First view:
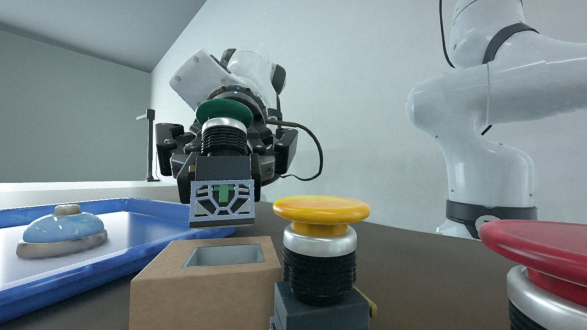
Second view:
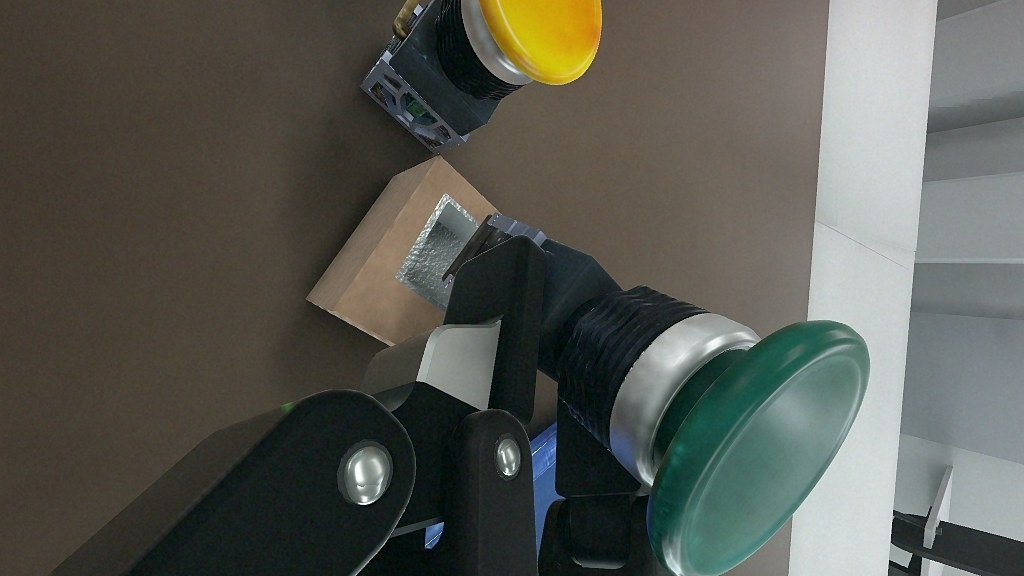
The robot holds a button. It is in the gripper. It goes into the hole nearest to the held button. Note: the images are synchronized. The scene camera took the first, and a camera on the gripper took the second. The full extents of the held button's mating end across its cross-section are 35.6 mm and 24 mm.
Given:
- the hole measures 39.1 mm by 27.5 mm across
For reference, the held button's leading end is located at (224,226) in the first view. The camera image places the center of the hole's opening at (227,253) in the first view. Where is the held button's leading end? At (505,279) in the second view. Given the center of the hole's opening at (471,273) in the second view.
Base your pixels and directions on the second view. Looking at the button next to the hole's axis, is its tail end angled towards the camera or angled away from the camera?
Towards
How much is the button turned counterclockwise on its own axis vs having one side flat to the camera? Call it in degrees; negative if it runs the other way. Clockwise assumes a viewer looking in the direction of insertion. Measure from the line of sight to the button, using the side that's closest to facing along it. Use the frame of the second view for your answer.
-3
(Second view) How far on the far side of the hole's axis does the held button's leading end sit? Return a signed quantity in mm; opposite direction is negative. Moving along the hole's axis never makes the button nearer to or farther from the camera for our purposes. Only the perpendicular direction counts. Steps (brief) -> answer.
The second view: leading end at (505,279), hole at (471,273)
The first view: leading end at (224,226), hole at (227,253)
Let g be the gap along the axis, d the offset away from the second view's camera, and s the offset downward in the second view
s ≈ 1.1 mm
In the second view it looks 10.0 mm out along the axis: 0.52 g + 0.85 d - 0.01 s = 10.0
In the first view it looks 15.3 mm out along the axis: 0.93 g - 0.16 d + 0.32 s = 15.3
Solving: g = 16.4 mm, d = 1.8 mm
Answer: +1.8
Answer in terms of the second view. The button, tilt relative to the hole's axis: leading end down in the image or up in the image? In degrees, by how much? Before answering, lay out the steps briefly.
Leading end at (505,279)
50 mm back along its center line: (624,364)
If it were straight, that would be at (661,290)
The difference has a component of 75.0 px down in the image
At about 5.3 px/mm, that's 75.0 / 5.3 = 14.2 mm
Its tail end leans asin(14.2 / 50) = 16° that way, so its leading end points up in the image
Answer: 16° up
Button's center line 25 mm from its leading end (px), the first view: (225,186)
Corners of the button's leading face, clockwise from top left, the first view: (188,228), (254,223), (253,225), (196,229)
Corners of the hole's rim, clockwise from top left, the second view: (448,201), (527,272), (492,338), (400,275)
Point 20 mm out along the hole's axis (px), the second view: (508,275)
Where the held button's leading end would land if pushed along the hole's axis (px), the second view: (475,277)
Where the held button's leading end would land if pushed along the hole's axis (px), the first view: (223,254)
